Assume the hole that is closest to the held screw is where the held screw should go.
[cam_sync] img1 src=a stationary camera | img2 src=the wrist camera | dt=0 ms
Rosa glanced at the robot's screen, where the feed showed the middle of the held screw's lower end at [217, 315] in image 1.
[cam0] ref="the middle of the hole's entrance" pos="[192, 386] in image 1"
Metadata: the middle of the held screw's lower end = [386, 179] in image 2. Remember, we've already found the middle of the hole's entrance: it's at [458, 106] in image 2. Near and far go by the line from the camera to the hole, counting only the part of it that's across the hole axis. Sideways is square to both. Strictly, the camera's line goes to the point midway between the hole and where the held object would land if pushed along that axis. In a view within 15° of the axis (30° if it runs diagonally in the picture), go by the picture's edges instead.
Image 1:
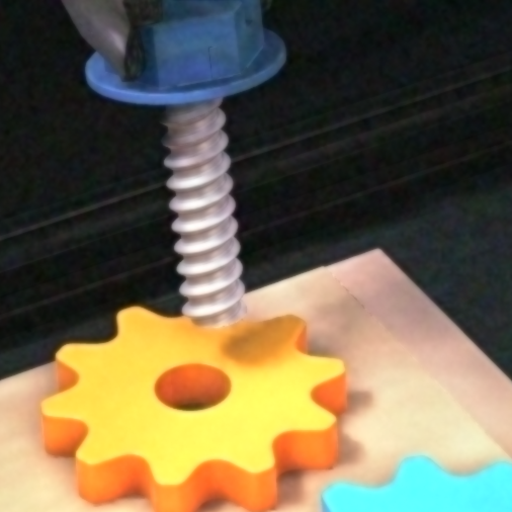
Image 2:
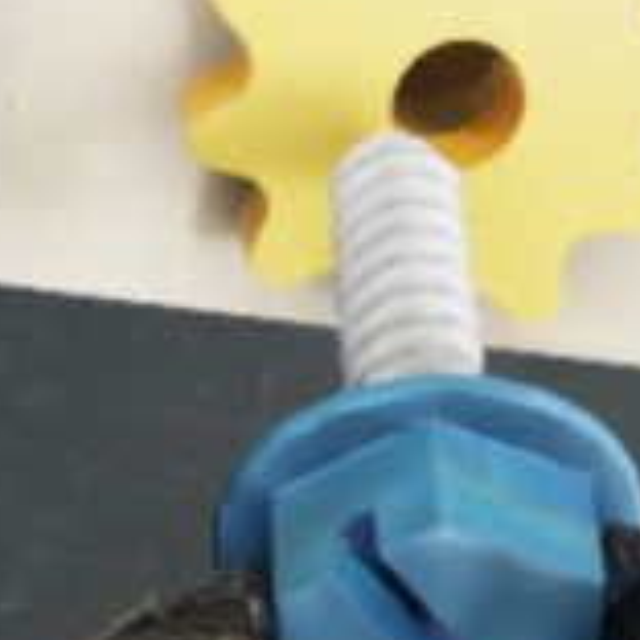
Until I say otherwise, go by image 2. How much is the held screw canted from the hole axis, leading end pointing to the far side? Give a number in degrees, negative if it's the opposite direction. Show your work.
Leading end at [386, 179]
50 mm back along its center line: [423, 566]
If it were straight, that would be at [489, 462]
The difference has a component of 79.9 px to the far side
At about 10.6 px/mm, that's 79.9 / 10.6 = 7.5 mm
Its rear end leans asin(7.5 / 50) = 9° that way, so its leading end points to the near side
=> -9
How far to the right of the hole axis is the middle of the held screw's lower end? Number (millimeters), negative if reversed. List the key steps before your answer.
Leading end at [386, 179], hole at [458, 106]
Gap along the axis ≈ 9.6 mm
Pushed straight in, it lands at [372, 138]
Its miss has a component of 91.9 px left
Scale that way ≈ 10.25 px/mm
Offset = 91.9 / 10.25 = 9.0 mm
=> -9.0
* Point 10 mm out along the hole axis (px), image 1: [189, 340]
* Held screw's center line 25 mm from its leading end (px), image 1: [202, 183]
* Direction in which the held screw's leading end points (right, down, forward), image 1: [0.11, 0.89, 0.43]
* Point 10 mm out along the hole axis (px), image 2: [477, 148]
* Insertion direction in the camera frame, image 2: [-0.12, -0.61, 0.78]
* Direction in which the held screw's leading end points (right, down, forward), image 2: [-0.03, -0.76, 0.65]
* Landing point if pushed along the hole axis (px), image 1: [219, 358]
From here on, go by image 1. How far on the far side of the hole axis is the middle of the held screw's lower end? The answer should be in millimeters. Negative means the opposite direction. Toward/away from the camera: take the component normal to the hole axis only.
7.5
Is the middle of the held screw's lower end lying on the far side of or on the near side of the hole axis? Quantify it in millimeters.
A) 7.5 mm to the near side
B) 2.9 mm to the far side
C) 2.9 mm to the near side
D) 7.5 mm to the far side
D
